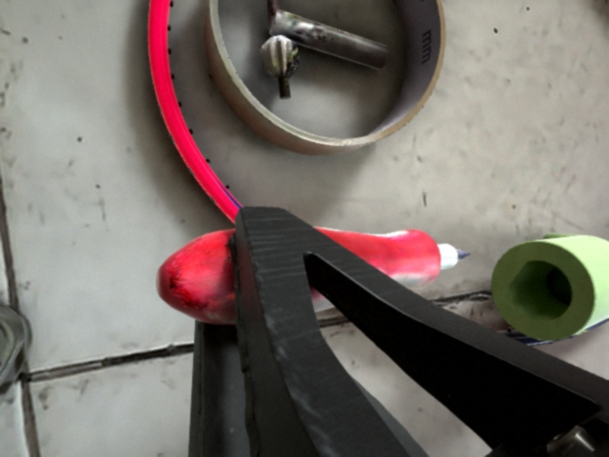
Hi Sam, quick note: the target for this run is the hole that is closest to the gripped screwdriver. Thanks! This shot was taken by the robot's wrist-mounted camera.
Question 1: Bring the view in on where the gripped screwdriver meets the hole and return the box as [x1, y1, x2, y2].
[300, 130, 590, 420]
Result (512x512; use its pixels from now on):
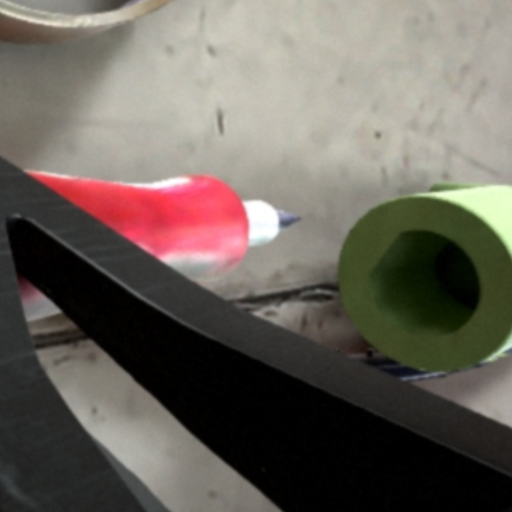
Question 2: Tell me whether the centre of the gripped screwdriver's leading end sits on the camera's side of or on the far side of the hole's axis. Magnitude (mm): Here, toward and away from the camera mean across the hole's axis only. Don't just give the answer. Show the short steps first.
Leading end at (301, 218), hole at (421, 283)
Gap along the axis ≈ 21.3 mm
Pushed straight in, it lands at (353, 211)
Its miss has a component of 45.6 px away from the camera
Scale that way ≈ 4.82 px/mm
Offset = 45.6 / 4.82 = 9.5 mm
So: Far side, 9.5 mm
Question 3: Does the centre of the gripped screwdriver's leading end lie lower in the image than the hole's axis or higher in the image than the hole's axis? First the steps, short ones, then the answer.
Leading end at (301, 218), hole at (421, 283)
Gap along the axis ≈ 21.3 mm
Pushed straight in, it lands at (353, 211)
Its miss has a component of 83.6 px up in the image
Scale that way ≈ 4.97 px/mm
Offset = 83.6 / 4.97 = 16.8 mm
So: Higher
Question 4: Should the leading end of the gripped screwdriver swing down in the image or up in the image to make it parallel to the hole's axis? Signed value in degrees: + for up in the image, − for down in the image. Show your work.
Leading end at (301, 218)
50 mm back along its center line: (132, 234)
If it were straight, that would be at (133, 241)
The difference has a component of 6.8 px up in the image
At about 6.54 px/mm, that's 6.8 / 6.54 = 1.0 mm
Its rear end leans asin(1.0 / 50) = 1° that way, so its leading end points down in the image
So: 1
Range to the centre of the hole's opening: 18.0 cm
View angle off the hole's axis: 24°
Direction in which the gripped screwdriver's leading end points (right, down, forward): [0.76, -0.01, 0.65]
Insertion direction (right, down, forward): [0.76, -0.03, 0.65]
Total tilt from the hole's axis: 1°
